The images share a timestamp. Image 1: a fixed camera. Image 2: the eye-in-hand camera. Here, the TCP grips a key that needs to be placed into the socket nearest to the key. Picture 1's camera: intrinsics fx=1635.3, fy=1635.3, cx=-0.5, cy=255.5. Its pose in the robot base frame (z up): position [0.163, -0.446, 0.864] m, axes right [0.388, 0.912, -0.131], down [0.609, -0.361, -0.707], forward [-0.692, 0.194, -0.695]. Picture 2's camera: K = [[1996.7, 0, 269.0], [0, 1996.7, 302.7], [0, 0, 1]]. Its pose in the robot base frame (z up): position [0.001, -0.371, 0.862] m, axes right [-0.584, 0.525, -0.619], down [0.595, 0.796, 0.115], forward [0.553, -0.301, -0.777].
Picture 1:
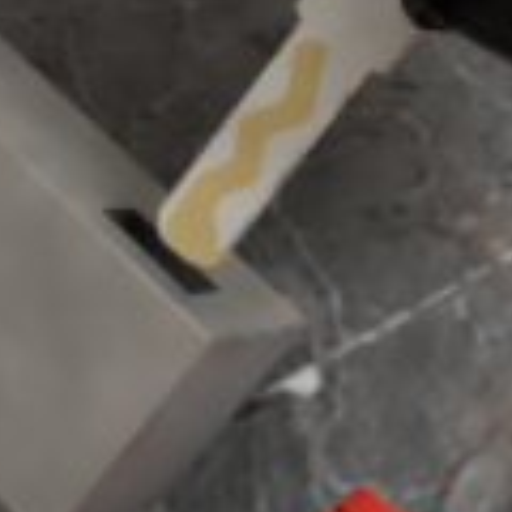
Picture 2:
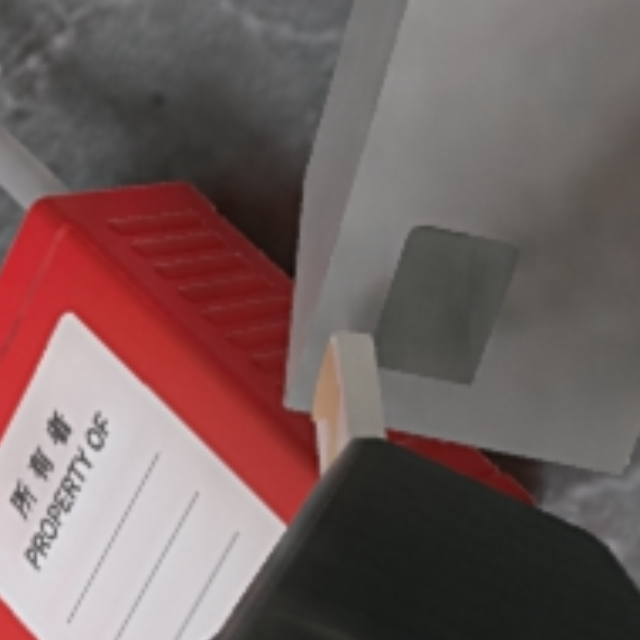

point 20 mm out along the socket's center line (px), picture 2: (441, 541)
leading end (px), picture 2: (340, 360)
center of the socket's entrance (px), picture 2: (442, 306)
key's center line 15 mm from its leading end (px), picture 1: (285, 116)
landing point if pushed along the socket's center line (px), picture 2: (342, 331)
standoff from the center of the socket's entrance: 2.8 mm
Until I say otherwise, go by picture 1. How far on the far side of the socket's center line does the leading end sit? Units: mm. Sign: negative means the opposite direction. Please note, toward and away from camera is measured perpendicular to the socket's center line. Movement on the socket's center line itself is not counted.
-6.4
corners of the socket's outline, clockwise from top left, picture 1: (98, 207), (133, 207), (222, 291), (190, 294)
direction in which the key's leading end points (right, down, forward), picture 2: [-0.04, -0.63, 0.78]
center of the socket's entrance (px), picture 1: (160, 249)
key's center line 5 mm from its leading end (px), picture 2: (346, 413)
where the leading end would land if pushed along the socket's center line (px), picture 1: (161, 277)
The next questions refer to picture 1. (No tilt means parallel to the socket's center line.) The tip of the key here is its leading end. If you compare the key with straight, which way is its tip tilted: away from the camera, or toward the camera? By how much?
Toward the camera, 7 degrees
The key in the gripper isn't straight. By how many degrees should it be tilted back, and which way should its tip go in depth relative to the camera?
7°, tip away from the camera
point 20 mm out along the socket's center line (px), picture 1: (293, 77)
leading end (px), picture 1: (180, 253)
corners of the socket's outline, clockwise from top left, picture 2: (411, 222), (524, 245), (470, 386), (364, 364)
